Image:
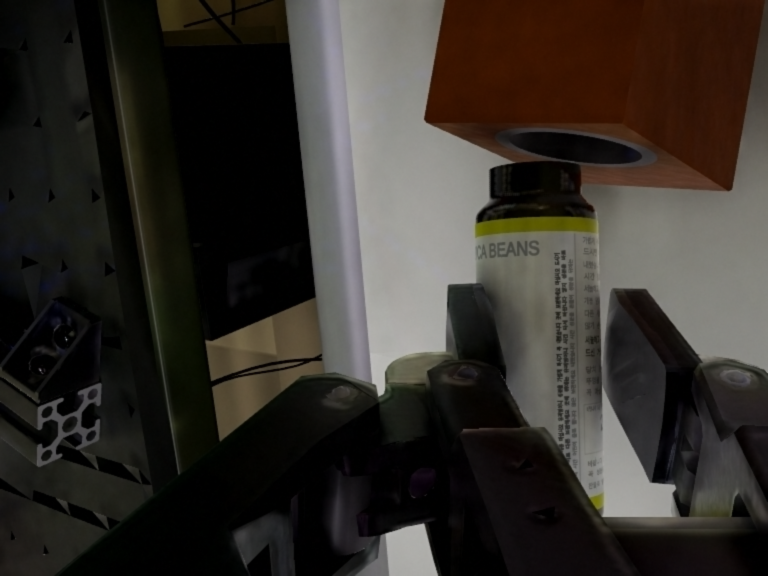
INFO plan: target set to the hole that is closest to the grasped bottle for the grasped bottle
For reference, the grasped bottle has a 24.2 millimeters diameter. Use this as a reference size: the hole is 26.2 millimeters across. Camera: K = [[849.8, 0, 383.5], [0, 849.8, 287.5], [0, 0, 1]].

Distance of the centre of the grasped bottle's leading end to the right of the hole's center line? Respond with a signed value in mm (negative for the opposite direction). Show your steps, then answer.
Leading end at [534, 169], hole at [574, 148]
Gap along the axis ≈ 5.2 mm
Pushed straight in, it lands at [538, 143]
Its miss has a component of 35.8 px to the left
Scale that way ≈ 5.08 px/mm
Offset = 35.8 / 5.08 = 7.0 mm
Answer: -7.0
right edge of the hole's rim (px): [641, 158]
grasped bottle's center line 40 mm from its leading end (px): [538, 369]
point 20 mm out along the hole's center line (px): [557, 247]
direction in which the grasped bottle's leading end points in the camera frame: [-0.02, -1.00, 0.03]
